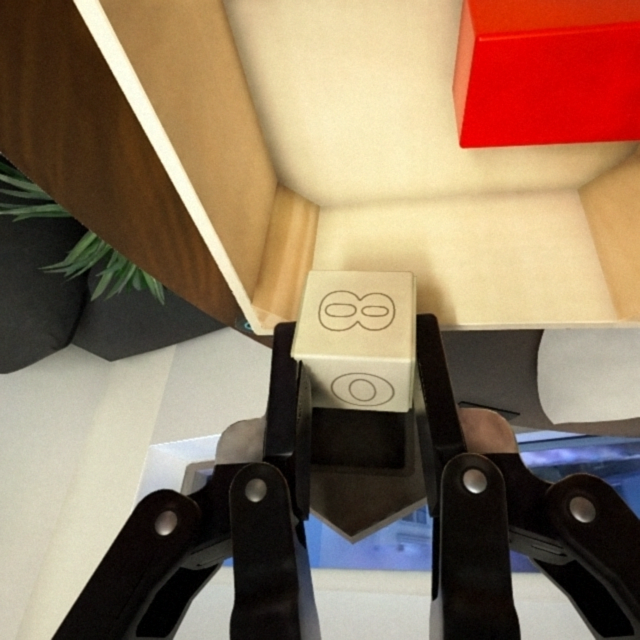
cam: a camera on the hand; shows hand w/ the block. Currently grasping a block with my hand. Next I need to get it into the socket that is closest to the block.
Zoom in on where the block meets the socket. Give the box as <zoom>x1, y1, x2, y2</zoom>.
<zoom>180, 300, 460, 580</zoom>
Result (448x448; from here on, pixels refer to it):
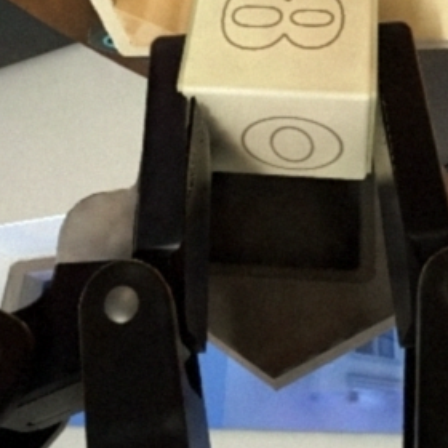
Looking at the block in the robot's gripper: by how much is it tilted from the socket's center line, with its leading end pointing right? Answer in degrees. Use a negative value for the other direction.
1
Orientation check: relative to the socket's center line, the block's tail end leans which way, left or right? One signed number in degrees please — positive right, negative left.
-1
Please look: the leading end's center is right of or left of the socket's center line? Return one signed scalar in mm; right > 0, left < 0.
2.8
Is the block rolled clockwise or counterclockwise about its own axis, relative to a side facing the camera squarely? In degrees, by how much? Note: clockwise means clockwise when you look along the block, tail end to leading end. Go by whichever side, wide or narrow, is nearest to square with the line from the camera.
7° clockwise
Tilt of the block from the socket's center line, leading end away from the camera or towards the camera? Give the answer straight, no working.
Towards
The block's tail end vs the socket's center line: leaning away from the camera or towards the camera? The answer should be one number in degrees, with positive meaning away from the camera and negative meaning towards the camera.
3
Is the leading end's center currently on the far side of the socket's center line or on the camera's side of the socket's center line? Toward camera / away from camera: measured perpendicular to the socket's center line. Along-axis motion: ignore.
Far side
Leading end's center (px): (291, 108)
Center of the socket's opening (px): (281, 191)
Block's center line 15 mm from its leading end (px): (288, 66)
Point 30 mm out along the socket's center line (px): (277, 130)
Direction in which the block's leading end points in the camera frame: [0.11, 0.58, 0.81]
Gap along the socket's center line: 23.1 mm
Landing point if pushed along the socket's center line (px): (293, 157)
